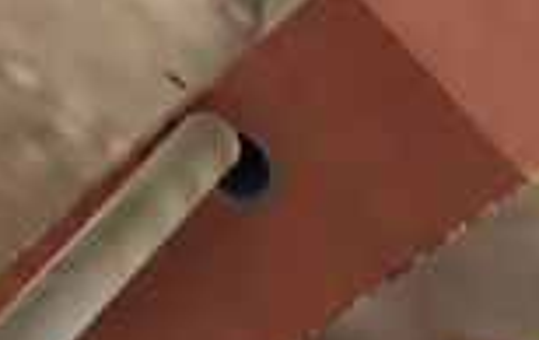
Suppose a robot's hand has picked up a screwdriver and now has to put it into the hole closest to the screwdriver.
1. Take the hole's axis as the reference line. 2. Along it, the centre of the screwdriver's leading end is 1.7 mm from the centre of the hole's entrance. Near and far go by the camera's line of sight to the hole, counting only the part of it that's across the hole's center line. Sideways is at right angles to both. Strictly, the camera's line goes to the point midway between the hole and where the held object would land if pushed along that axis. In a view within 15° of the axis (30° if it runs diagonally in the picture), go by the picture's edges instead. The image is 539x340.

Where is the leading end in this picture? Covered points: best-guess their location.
(213, 137)
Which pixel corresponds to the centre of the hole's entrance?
(235, 164)
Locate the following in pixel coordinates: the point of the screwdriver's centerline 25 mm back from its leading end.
(66, 285)
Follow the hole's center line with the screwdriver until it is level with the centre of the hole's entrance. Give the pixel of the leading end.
(223, 128)
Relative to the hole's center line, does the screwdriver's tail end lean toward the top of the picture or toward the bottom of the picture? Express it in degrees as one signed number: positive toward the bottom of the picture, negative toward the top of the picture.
+0.8
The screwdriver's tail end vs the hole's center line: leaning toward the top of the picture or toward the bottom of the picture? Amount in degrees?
Down, 0.8°
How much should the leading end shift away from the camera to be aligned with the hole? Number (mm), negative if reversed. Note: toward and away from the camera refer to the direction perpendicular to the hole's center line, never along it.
+1.9
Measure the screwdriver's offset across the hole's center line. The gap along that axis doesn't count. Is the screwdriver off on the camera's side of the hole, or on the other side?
the camera's side
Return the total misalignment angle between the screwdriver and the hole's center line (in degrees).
1.2°
